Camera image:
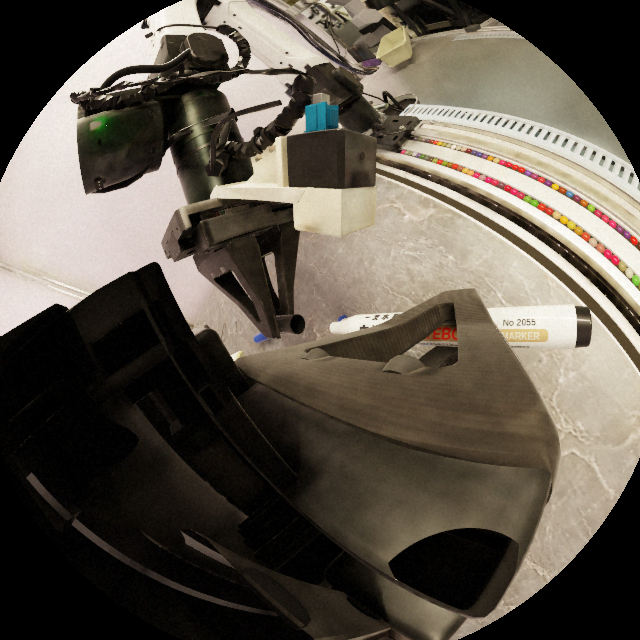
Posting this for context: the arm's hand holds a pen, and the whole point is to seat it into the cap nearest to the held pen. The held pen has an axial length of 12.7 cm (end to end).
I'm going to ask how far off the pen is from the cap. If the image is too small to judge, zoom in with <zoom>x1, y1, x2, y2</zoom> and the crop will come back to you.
<zoom>270, 270, 390, 390</zoom>
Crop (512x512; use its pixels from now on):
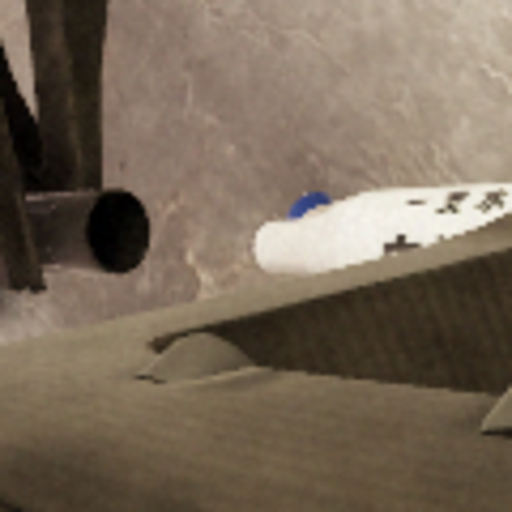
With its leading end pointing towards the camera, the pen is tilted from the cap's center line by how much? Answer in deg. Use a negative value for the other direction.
-7
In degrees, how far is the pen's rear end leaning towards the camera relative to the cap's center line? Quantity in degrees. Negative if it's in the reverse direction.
7
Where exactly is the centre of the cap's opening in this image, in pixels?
(118, 231)
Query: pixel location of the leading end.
(250, 247)
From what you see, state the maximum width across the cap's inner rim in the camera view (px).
76 px
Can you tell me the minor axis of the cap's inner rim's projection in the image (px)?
58 px
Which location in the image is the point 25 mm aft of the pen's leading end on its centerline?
(382, 247)
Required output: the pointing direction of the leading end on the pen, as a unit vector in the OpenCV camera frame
[-0.60, 0.02, 0.80]
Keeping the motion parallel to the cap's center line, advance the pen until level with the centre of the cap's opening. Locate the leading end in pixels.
(104, 247)
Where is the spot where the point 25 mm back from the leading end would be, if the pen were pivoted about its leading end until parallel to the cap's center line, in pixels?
(399, 246)
